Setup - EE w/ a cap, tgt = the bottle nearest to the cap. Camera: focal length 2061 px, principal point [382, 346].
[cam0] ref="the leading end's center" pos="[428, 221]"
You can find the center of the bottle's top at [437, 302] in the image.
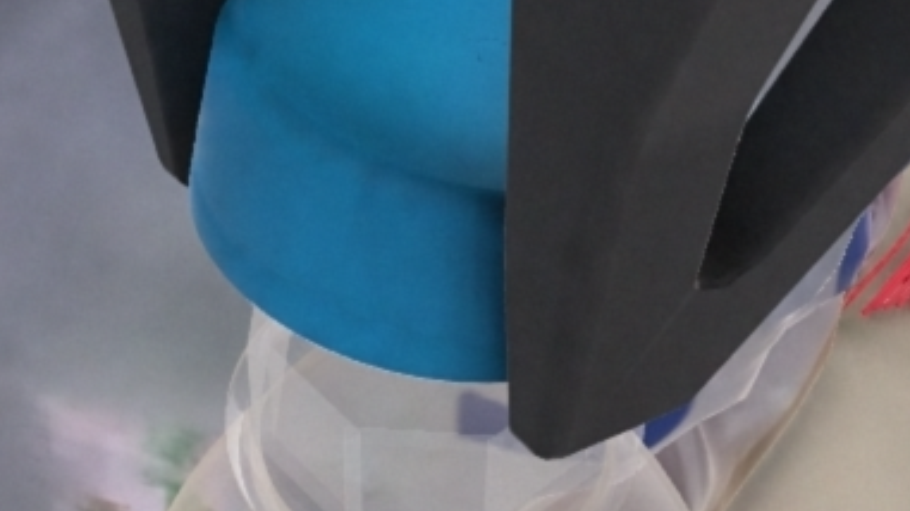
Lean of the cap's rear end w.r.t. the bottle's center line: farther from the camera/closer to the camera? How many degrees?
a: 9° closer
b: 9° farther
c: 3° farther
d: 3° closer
b
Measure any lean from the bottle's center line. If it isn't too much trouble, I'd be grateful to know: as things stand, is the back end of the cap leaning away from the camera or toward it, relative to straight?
Away
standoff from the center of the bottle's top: 6.4 mm
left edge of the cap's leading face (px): [188, 181]
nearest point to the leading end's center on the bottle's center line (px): [438, 240]
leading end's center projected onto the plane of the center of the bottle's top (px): [426, 283]
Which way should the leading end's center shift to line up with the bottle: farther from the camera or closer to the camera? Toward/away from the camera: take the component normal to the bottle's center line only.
closer
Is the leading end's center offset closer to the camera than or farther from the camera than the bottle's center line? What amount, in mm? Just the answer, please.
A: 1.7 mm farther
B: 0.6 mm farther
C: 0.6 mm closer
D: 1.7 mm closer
A
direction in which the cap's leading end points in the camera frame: [-0.18, 0.74, 0.65]
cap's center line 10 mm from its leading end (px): [458, 101]
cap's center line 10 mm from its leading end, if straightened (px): [430, 114]
